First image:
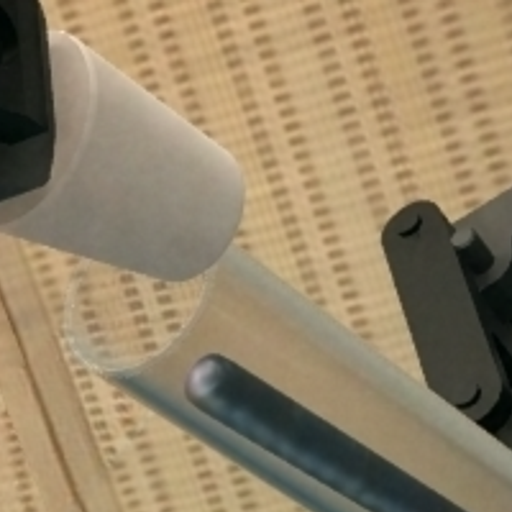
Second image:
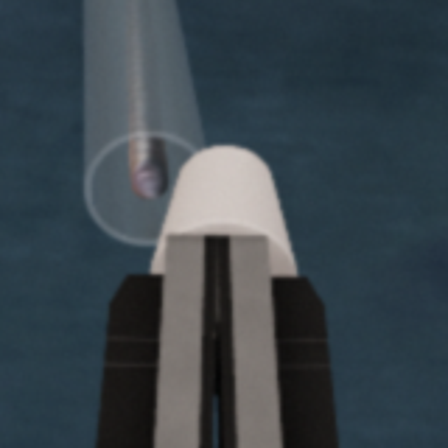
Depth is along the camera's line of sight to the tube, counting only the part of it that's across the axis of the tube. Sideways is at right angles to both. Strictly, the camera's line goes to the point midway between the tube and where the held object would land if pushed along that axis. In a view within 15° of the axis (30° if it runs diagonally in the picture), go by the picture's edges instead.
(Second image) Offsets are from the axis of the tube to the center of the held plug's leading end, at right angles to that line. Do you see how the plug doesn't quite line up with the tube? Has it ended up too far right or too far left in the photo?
It's ended up too far right.

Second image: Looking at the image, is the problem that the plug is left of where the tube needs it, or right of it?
It's right of it.

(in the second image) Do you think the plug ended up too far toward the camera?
Yes

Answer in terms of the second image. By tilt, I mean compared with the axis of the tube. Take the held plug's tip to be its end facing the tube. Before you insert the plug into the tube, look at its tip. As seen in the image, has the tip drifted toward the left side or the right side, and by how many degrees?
The right side, 7 degrees

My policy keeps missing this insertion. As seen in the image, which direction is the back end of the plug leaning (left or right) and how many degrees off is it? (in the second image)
Left, 7 degrees

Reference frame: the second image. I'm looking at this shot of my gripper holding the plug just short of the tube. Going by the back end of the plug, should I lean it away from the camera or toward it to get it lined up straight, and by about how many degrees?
Toward the camera, 4°

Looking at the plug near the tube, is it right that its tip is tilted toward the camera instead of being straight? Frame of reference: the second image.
Yes

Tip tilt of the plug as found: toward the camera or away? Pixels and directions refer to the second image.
As found, the tip is tilted 4° toward the camera.
